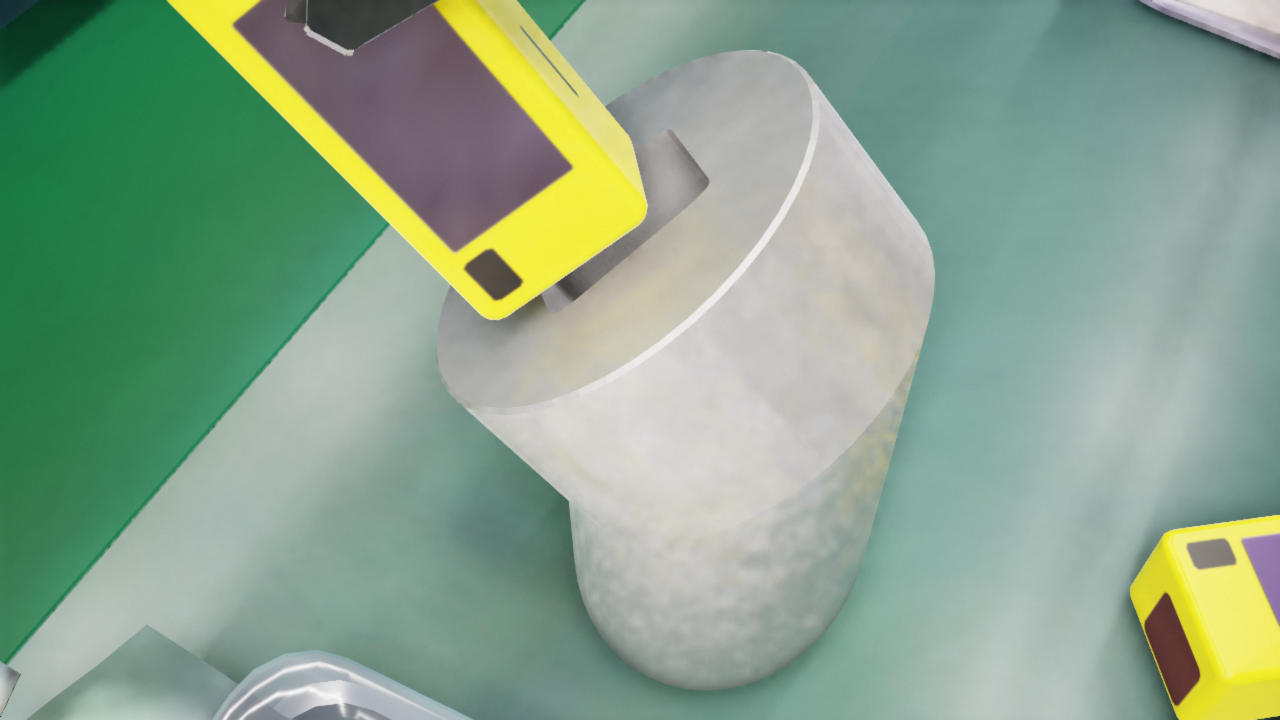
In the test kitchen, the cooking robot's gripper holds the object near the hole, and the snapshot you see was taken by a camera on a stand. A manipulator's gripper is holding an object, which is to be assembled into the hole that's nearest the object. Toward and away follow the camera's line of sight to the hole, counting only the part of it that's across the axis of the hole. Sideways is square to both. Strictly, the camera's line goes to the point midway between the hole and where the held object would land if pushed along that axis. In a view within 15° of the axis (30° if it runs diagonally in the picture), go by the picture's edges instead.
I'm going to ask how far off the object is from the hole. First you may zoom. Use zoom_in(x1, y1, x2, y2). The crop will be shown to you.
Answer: zoom_in(300, 0, 880, 580)
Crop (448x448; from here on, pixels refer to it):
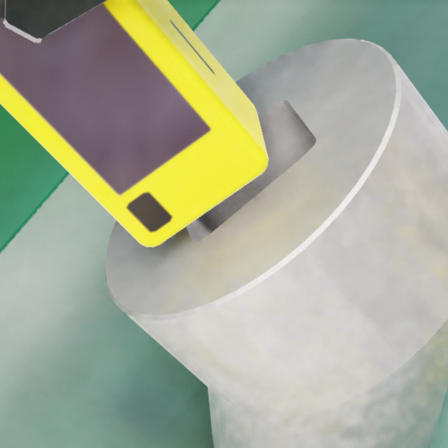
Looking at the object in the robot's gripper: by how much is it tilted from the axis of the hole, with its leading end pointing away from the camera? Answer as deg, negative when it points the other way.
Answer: -1
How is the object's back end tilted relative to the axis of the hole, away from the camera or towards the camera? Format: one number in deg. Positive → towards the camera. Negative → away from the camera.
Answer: -1
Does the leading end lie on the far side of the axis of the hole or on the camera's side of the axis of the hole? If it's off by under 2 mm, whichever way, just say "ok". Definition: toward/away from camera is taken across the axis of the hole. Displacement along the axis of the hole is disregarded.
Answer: camera's side
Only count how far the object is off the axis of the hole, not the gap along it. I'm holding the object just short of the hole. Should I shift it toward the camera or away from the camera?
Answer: I should shift it away from the camera.
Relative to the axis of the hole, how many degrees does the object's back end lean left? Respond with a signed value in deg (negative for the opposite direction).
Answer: -1
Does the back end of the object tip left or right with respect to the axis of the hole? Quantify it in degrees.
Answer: right, 1 degree
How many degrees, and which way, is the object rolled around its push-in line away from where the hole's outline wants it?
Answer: 9° clockwise.
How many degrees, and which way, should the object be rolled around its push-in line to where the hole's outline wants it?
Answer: 9° counterclockwise.
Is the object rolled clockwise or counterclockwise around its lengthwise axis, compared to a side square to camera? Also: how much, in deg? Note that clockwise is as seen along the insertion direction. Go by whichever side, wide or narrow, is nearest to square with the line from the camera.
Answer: clockwise, 16 degrees
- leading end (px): (206, 182)
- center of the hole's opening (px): (241, 169)
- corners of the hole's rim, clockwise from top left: (172, 192), (285, 97), (319, 142), (194, 246)
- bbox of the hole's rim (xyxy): [172, 97, 319, 246]
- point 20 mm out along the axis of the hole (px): (167, 88)
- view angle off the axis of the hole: 63 degrees
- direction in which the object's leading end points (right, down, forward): [0.58, 0.63, 0.52]
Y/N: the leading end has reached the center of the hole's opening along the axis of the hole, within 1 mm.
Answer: no
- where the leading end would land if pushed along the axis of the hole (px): (221, 198)
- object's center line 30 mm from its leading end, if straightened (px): (85, 54)
